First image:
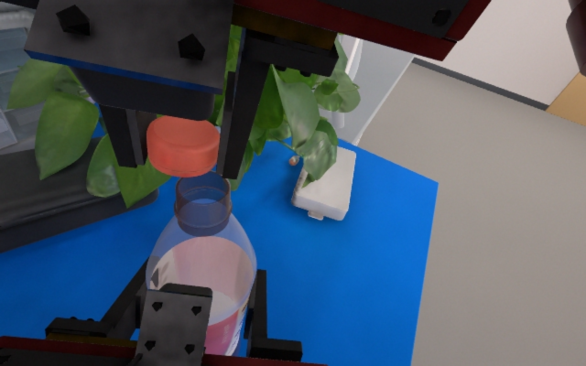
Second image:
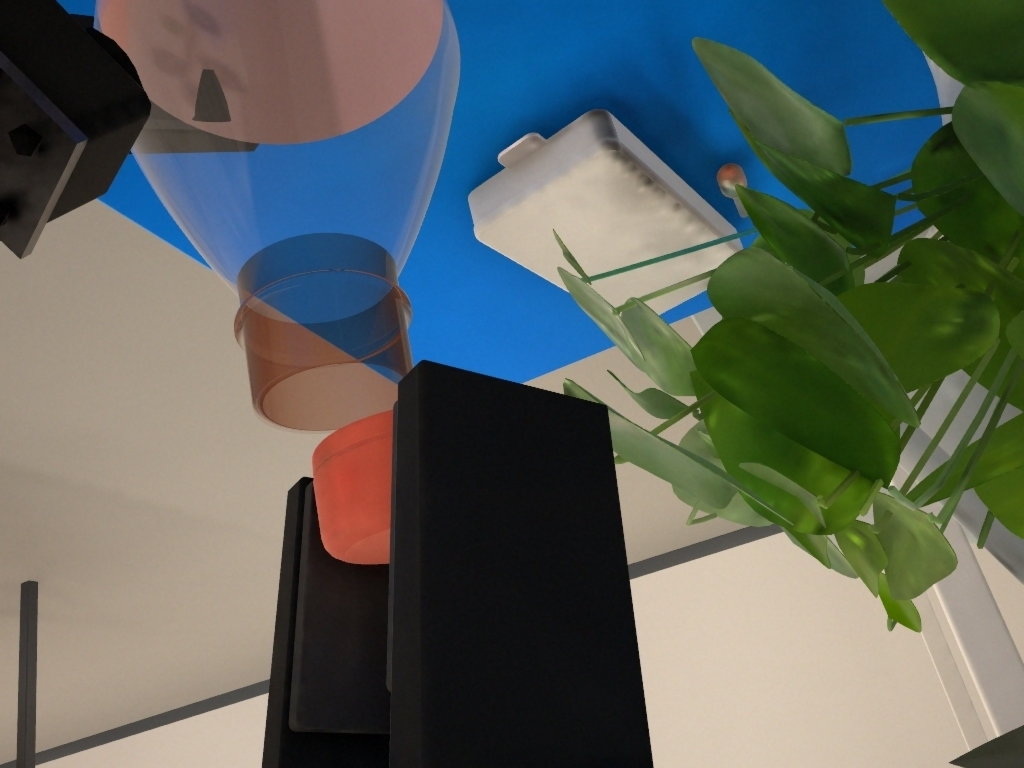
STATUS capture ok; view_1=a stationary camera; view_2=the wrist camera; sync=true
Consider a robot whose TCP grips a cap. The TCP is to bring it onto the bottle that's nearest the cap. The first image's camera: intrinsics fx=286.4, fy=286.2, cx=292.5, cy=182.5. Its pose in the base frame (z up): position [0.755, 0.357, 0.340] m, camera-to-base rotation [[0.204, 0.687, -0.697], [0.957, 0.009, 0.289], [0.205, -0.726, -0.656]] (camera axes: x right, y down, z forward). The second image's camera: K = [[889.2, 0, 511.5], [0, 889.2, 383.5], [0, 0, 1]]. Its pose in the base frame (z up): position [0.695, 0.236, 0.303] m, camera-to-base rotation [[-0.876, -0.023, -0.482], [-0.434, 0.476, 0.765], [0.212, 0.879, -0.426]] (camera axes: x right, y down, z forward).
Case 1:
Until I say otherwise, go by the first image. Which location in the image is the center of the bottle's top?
(203, 186)
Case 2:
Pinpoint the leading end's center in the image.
(184, 157)
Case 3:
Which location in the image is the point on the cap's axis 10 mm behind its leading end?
(184, 139)
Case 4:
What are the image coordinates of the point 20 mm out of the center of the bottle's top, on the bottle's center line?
(203, 153)
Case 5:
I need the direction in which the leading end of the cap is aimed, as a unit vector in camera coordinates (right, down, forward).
[-0.26, 0.75, 0.61]
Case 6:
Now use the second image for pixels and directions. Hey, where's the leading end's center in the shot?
(413, 440)
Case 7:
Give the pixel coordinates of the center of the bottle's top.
(336, 399)
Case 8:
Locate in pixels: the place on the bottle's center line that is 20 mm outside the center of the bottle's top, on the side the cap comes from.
(353, 520)
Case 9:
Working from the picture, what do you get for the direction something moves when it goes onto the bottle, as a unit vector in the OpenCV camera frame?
[-0.21, -0.88, 0.43]
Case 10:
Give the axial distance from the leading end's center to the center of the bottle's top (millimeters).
11.3 mm
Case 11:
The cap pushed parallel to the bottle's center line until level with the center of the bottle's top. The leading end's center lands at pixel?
(400, 373)
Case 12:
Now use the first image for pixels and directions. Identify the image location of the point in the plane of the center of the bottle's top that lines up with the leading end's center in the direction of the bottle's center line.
(185, 175)
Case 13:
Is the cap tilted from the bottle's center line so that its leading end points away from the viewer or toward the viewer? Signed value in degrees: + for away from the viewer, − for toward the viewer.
-2
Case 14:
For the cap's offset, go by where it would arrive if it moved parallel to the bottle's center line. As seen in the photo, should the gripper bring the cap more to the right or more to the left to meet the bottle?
It should bring it more to the right.
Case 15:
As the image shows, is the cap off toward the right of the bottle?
No
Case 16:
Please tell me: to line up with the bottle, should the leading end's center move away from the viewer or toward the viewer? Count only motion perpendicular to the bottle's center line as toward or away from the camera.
toward
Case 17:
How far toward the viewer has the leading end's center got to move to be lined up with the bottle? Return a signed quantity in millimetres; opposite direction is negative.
8.0
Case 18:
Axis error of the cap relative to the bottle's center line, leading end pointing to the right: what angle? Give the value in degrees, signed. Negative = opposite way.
-4
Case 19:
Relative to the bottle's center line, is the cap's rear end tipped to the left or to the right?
right
